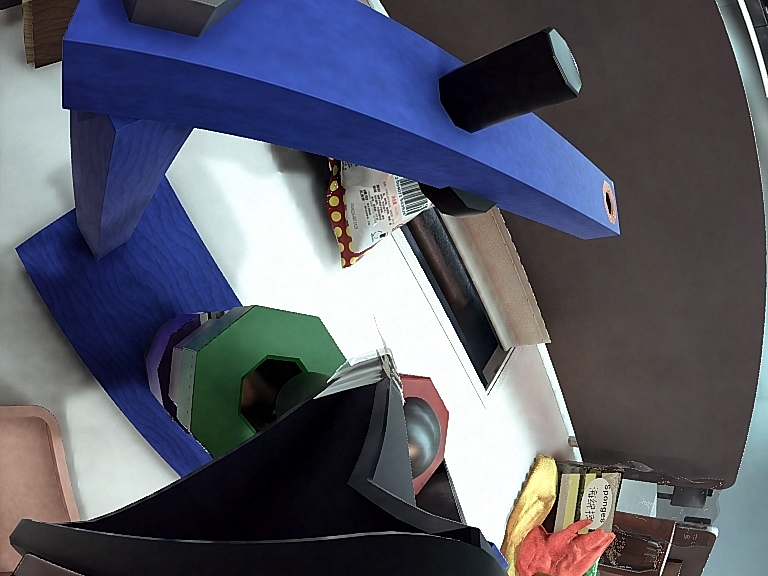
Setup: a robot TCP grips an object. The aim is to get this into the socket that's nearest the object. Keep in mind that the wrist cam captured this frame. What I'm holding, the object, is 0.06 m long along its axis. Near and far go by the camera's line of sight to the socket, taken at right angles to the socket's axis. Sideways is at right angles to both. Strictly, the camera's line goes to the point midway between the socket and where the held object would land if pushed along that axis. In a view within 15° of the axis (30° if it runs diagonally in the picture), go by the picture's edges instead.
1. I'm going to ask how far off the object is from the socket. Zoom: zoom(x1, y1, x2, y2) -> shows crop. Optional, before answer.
zoom(160, 226, 510, 576)
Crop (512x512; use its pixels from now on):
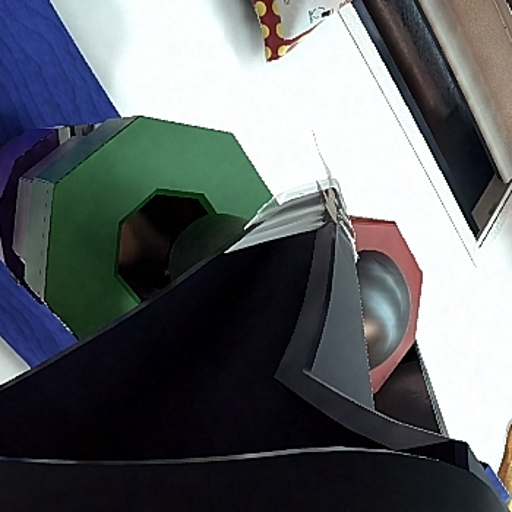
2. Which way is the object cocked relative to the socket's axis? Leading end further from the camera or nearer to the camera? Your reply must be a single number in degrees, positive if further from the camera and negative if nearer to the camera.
0
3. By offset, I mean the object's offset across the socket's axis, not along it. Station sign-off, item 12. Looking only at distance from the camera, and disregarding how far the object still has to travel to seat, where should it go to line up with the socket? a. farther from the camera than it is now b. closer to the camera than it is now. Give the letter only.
b
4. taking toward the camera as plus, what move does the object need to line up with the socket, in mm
+8.3 mm
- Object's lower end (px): (207, 261)
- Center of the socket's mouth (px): (173, 251)
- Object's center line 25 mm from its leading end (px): (266, 283)
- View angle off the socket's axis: 28 degrees
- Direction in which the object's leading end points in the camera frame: [-0.66, 0.06, 0.75]
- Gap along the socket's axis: 2.2 mm
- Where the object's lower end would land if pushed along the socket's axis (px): (202, 259)
